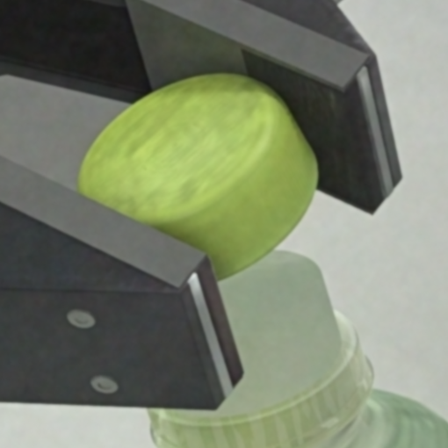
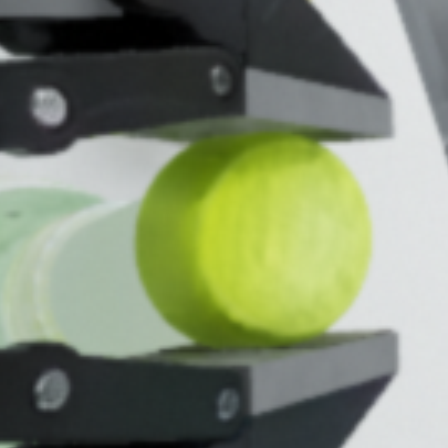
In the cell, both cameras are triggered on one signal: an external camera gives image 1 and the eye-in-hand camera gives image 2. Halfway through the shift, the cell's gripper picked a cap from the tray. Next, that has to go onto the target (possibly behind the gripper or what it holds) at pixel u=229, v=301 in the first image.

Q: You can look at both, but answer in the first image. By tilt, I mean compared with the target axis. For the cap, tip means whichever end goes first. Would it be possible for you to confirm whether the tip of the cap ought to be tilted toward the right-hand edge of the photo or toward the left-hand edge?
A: It ought to be tilted toward the left-hand edge.
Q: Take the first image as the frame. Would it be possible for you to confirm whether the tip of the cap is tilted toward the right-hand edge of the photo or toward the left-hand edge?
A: It is tilted toward the right-hand edge.
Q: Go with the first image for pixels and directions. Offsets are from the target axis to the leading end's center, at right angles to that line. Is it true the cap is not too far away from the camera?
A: No
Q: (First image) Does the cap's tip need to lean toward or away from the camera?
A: It needs to lean toward the camera.
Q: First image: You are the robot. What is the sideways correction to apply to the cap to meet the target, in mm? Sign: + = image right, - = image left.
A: -1.4 mm
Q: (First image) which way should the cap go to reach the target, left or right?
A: left
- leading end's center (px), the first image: (210, 208)
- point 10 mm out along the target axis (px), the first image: (209, 238)
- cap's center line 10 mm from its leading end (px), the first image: (180, 154)
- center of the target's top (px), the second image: (180, 277)
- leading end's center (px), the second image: (238, 241)
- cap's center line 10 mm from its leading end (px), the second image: (287, 237)
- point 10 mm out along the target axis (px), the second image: (223, 259)
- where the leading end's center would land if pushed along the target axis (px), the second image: (179, 266)
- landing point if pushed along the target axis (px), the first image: (238, 295)
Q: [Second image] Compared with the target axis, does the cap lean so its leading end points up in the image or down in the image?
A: up
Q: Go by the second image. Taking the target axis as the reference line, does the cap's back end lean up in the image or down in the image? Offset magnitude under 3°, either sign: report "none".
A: down
